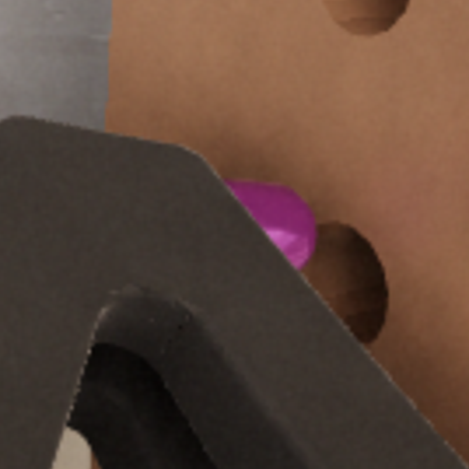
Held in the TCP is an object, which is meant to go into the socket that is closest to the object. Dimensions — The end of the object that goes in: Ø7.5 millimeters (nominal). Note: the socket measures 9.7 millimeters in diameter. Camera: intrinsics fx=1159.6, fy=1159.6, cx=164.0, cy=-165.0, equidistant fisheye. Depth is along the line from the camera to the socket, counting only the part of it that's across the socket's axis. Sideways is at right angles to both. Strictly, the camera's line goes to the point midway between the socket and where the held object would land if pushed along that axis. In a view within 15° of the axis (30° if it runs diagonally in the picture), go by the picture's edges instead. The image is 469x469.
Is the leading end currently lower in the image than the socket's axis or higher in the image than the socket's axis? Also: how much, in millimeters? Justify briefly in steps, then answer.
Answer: Leading end at (296, 233), socket at (338, 287)
Gap along the axis ≈ 2.9 mm
Pushed straight in, it lands at (325, 227)
Its miss has a component of 60.9 px toward the top of the picture
Scale that way ≈ 13.56 px/mm
Offset = 60.9 / 13.56 = 4.5 mm
Answer: 4.5 mm higher
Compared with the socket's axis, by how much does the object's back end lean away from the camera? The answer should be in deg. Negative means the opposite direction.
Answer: 7
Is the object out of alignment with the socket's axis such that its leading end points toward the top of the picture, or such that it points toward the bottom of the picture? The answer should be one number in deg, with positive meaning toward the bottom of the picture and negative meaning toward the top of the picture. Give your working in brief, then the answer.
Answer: Leading end at (296, 233)
10 mm back along its center line: (170, 232)
If it were straight, that would be at (182, 255)
The difference has a component of 26.2 px toward the top of the picture
At about 14.85 px/mm, that's 26.2 / 14.85 = 1.8 mm
Its back end leans asin(1.8 / 10) = 10° that way, so its leading end points toward the bottom of the picture
Answer: 10
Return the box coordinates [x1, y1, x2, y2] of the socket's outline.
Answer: [293, 221, 388, 352]
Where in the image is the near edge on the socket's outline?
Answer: (386, 277)
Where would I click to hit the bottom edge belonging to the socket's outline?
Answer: (353, 352)
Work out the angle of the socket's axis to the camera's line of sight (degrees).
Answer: 48
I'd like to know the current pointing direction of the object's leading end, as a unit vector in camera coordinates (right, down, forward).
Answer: [0.89, 0.17, 0.42]
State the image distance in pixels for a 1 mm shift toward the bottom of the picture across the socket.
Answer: 13.5
